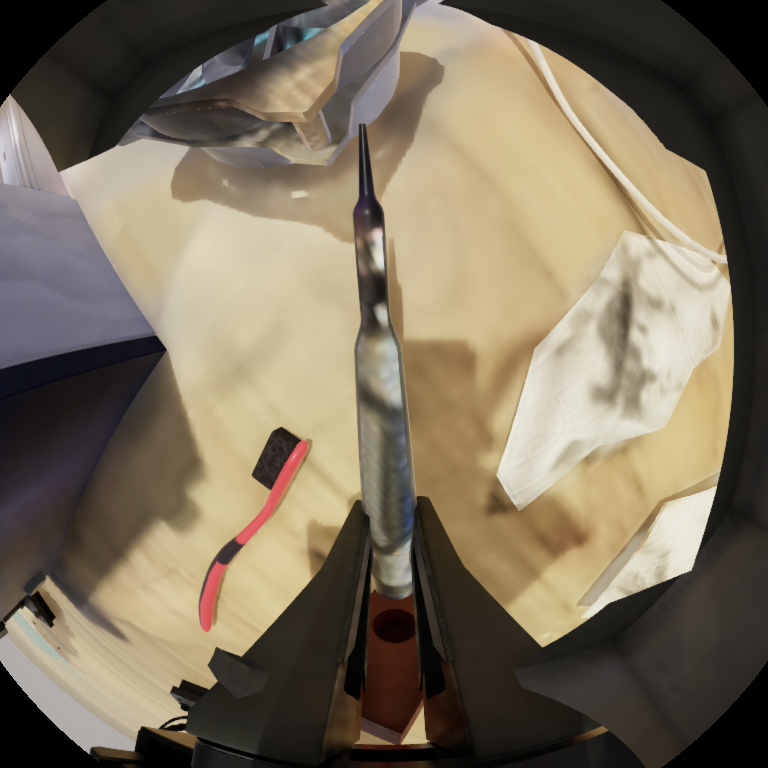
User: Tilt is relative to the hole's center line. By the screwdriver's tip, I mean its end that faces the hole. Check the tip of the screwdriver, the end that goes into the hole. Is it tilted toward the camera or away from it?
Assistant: Away from it
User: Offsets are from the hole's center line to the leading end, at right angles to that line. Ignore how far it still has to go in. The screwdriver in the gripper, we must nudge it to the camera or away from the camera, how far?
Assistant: To the camera, 3.3 mm.
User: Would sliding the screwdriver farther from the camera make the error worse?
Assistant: Yes
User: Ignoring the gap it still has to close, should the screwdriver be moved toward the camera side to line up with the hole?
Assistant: Yes
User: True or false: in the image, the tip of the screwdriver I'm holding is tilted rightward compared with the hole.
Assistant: True
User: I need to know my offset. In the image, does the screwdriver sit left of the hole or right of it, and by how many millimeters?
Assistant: Left of it, 0.7 mm
